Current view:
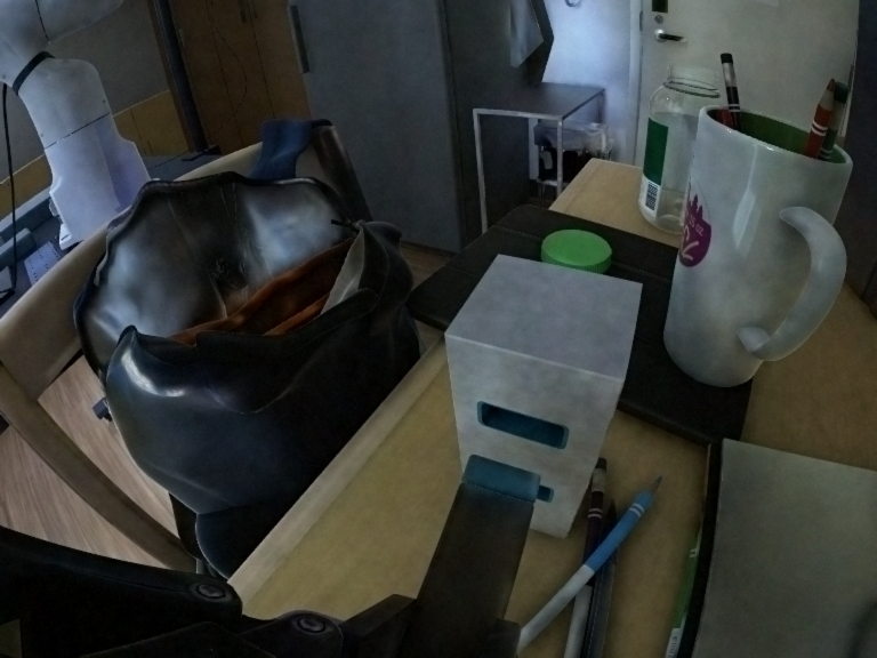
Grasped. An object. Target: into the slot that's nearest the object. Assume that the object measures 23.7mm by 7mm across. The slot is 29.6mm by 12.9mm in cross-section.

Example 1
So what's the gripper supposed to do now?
Tilt the object's rear end 7 degrees left and 3 degrees farther from the camera, pivoting on its leading end. Roll it 11 degrees counterclockwise, as seen from its rear end. Then push it straight in.
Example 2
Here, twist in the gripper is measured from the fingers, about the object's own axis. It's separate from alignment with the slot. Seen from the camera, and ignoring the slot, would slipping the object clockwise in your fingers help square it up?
No
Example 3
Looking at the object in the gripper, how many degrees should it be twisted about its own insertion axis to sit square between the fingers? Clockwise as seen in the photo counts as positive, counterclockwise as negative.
-12°
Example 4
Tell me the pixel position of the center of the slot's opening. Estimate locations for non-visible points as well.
(521, 425)
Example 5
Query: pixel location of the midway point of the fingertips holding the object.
(450, 639)
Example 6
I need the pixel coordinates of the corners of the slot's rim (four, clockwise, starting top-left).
(480, 402), (565, 427), (560, 448), (482, 424)
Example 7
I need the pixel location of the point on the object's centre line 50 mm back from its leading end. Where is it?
(456, 617)
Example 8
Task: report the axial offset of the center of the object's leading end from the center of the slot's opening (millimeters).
16.9 mm
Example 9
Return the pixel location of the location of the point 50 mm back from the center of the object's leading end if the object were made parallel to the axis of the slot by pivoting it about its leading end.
(433, 610)
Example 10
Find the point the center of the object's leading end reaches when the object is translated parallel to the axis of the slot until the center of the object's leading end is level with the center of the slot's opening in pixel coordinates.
(522, 427)
